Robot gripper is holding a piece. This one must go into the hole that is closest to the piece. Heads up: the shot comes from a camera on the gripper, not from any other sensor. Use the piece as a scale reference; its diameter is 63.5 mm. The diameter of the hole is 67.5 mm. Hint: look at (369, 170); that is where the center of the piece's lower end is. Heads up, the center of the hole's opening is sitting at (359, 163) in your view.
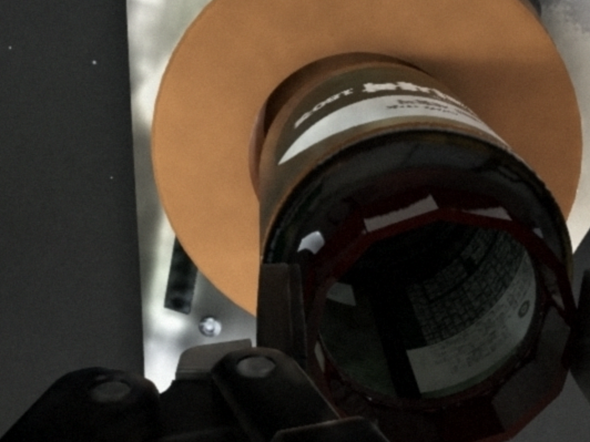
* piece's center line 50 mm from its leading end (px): (392, 225)
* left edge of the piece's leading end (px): (265, 157)
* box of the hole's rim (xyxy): [248, 52, 474, 264]
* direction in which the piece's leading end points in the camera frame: [-0.02, -0.35, 0.94]
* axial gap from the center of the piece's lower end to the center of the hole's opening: 10 mm
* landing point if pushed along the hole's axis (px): (370, 158)
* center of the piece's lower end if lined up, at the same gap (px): (357, 175)
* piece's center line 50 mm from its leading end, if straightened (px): (357, 243)

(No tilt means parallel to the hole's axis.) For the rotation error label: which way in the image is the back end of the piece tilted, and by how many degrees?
Right, 9°

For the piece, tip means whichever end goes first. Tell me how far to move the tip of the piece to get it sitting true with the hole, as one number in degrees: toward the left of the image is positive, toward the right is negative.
-9°

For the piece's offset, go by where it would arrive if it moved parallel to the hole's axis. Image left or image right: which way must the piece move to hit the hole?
Image left

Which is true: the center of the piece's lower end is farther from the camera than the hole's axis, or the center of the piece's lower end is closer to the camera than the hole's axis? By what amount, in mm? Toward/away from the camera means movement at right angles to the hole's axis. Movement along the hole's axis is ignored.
closer, 2 mm

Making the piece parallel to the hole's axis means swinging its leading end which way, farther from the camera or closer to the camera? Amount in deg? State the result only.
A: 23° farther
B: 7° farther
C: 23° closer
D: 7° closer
D

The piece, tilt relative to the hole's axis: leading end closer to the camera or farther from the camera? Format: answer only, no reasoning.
farther
